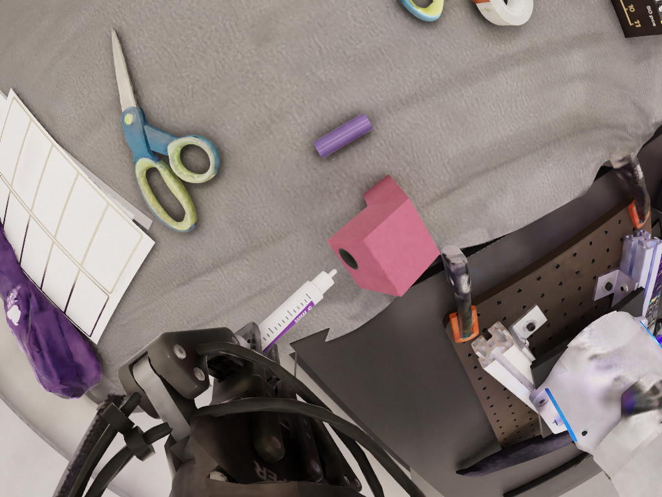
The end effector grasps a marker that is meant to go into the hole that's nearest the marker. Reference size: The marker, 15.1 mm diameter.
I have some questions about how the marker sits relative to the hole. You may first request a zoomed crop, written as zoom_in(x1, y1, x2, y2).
zoom_in(270, 220, 380, 330)
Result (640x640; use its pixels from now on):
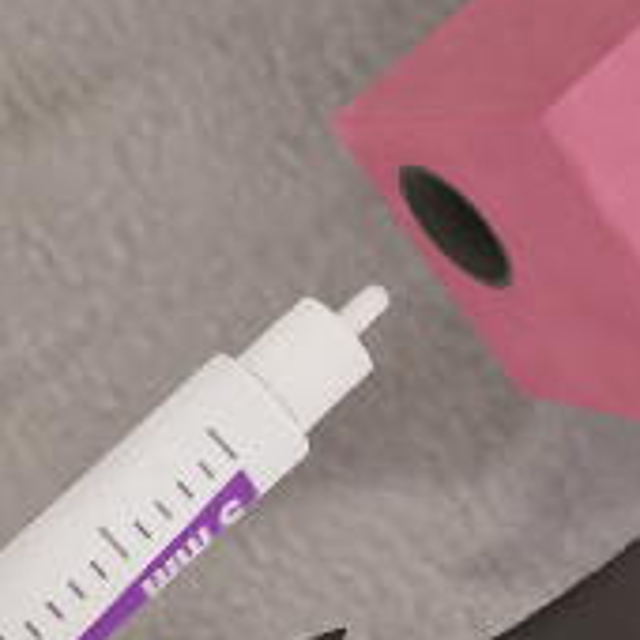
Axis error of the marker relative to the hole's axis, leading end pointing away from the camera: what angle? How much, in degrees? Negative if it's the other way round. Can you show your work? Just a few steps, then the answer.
If it were straight, the marker would be seen about 72° from end-on
It's seen about 74° from end-on
Its back end leans 74 - 72 = 2° away from the camera, so its leading end points toward the camera
So: -2
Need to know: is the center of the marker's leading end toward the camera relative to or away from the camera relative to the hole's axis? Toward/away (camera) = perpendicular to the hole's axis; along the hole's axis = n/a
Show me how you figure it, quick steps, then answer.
Leading end at (384, 289), hole at (454, 227)
Gap along the axis ≈ 8.0 mm
Pushed straight in, it lands at (432, 246)
Its miss has a component of 29.3 px away from the camera
Scale that way ≈ 2.98 px/mm
Offset = 29.3 / 2.98 = 9.8 mm
So: away
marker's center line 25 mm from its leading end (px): (228, 434)
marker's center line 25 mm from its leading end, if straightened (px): (227, 431)
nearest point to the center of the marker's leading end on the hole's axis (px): (404, 272)
